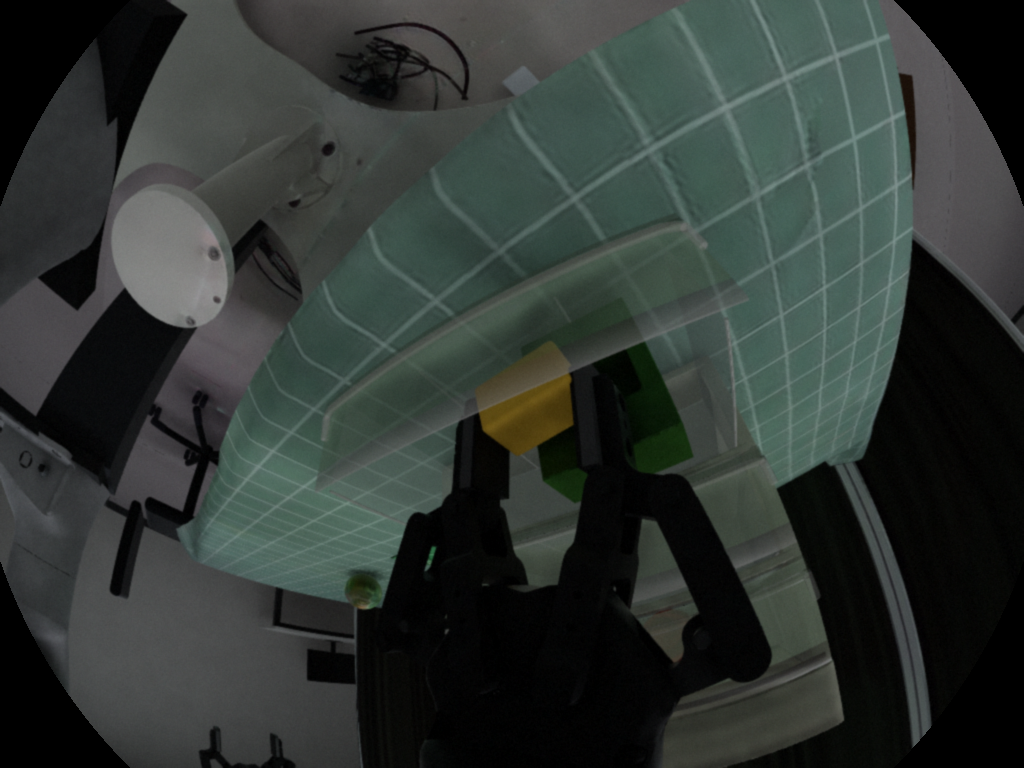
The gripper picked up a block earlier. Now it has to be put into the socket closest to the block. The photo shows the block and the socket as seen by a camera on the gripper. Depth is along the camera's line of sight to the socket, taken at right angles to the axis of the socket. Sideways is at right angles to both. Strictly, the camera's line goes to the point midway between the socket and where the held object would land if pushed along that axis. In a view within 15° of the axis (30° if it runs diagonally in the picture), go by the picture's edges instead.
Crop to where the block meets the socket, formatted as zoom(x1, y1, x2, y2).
zoom(450, 300, 690, 540)
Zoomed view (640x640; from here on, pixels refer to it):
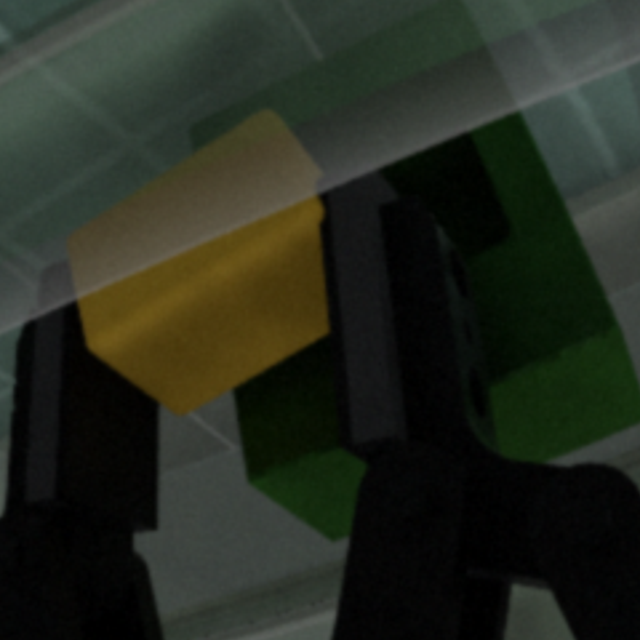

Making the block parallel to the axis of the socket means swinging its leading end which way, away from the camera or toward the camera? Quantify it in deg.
Away, 1°

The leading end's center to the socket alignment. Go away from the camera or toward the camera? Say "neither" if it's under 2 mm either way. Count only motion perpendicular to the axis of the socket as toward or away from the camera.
neither

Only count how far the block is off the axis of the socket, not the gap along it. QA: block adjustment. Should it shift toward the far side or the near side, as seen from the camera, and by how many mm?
Far side, 1 mm

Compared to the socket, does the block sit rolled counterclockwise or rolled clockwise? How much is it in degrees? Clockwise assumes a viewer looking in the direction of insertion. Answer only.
Counterclockwise, 8°

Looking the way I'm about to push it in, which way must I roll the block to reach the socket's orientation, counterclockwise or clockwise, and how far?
Clockwise, 8°.

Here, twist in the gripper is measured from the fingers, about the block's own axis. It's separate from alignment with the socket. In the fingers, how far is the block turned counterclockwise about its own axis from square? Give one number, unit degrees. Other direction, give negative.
19
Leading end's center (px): [263, 307]
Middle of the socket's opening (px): [380, 228]
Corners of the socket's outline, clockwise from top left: [261, 220], [466, 124], [514, 236], [286, 337]
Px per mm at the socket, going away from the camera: 5.1
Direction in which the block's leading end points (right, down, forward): [0.54, 0.53, 0.66]
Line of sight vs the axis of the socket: 39°
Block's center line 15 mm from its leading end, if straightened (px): [213, 256]
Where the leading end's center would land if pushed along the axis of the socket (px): [275, 320]
